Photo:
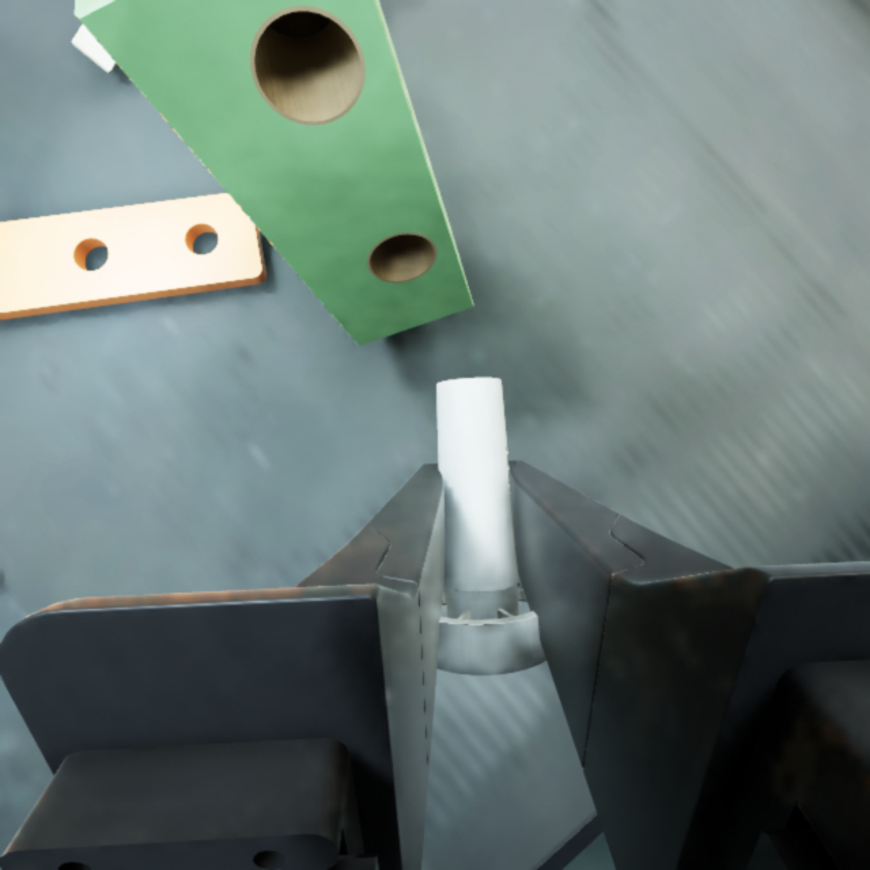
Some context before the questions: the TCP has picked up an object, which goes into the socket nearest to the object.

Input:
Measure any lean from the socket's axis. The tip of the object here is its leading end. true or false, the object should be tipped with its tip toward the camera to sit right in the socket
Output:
false

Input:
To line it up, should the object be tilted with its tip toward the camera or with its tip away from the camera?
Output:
Tilt it 19° with its tip away from the camera.

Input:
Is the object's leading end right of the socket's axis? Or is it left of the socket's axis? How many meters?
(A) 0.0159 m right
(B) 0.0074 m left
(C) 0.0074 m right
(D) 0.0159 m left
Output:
C

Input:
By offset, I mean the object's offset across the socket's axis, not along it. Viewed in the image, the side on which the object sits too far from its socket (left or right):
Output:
Right

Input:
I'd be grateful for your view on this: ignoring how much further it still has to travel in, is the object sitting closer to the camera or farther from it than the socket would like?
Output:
closer
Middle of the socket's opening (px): (402, 259)
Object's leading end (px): (468, 381)
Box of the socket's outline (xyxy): [369, 234, 434, 281]
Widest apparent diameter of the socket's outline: 66 px
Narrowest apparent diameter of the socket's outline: 45 px
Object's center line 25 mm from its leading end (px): (475, 500)
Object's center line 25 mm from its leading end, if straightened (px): (499, 494)
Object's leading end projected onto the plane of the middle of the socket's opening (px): (431, 247)
